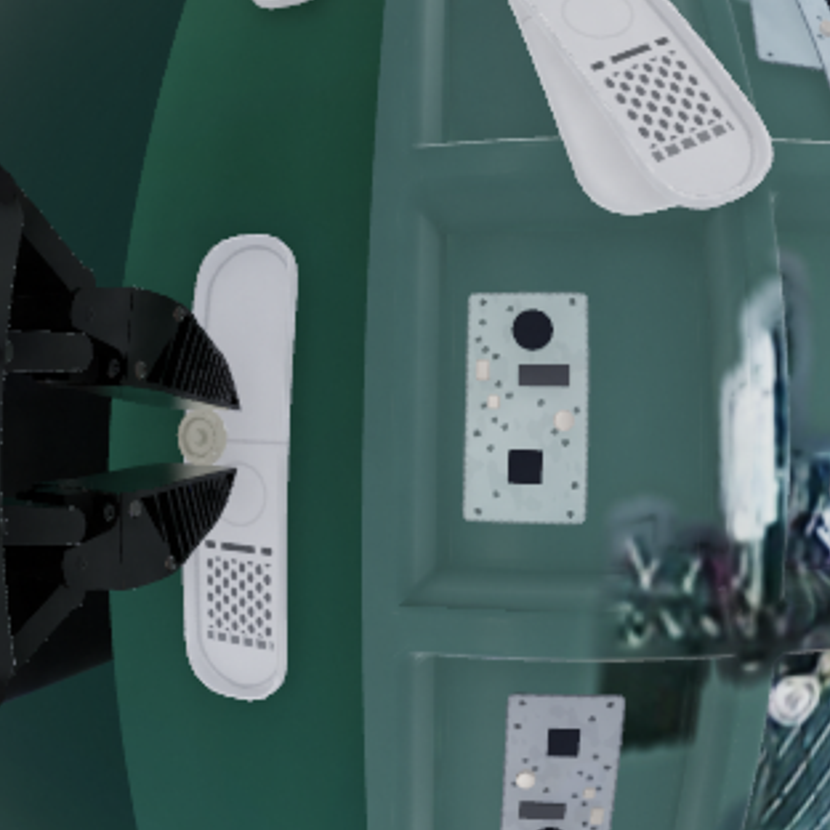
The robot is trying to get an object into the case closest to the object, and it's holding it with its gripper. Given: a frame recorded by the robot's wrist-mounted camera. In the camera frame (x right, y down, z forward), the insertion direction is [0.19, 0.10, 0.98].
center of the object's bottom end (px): [203, 437]
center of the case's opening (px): [230, 469]
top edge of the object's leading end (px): [203, 407]
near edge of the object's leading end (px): [227, 437]
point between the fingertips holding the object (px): [200, 437]
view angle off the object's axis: 33°
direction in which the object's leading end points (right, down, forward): [0.18, 0.07, 0.98]
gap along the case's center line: 2.5 mm
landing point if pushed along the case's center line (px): [207, 437]

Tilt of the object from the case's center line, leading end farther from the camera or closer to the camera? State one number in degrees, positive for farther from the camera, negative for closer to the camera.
0

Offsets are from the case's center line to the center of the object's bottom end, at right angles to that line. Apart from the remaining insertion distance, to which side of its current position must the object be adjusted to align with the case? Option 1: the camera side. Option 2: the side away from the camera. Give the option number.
1

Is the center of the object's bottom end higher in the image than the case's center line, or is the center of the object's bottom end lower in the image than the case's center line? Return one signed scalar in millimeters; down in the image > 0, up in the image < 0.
-10.0

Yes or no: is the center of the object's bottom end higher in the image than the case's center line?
yes
